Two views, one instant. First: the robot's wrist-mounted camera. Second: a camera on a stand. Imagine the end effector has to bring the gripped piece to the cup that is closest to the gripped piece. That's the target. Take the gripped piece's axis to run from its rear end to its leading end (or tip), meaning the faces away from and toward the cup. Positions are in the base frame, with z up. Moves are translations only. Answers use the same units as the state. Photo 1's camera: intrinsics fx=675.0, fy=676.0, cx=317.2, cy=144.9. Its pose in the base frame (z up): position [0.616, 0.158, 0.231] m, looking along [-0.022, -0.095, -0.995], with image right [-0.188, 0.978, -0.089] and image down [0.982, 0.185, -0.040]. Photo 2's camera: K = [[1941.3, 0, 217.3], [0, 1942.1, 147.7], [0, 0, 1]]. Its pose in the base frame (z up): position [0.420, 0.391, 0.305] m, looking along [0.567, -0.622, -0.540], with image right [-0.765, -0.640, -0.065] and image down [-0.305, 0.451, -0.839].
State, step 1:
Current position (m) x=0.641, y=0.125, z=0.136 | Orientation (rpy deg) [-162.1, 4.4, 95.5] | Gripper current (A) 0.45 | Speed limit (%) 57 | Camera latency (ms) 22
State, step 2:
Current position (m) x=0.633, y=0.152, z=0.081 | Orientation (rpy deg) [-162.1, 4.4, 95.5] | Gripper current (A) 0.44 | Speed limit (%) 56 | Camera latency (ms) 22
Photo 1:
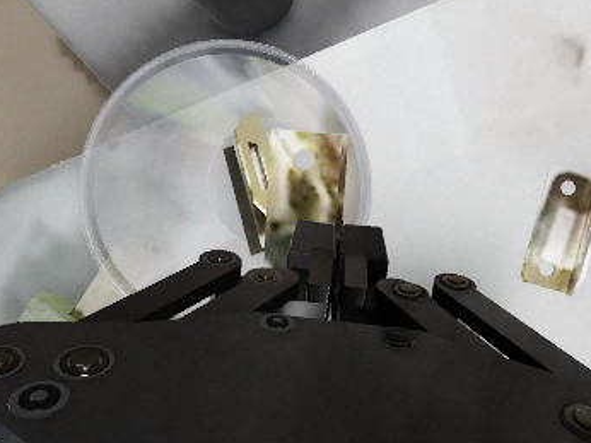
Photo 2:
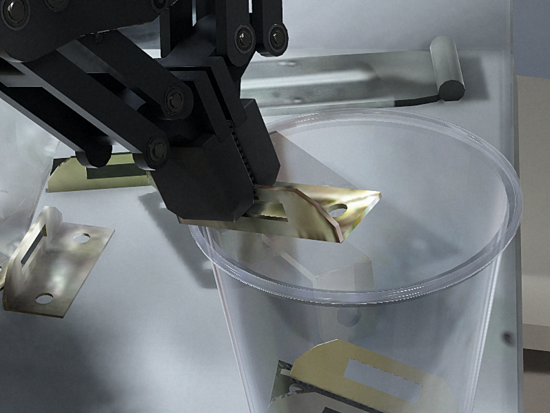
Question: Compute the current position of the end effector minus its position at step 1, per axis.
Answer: x=-0.008, y=0.027, z=-0.055

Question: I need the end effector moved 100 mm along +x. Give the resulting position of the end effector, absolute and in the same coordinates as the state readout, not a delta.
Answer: x=0.733, y=0.152, z=0.081

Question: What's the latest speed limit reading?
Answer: 56%
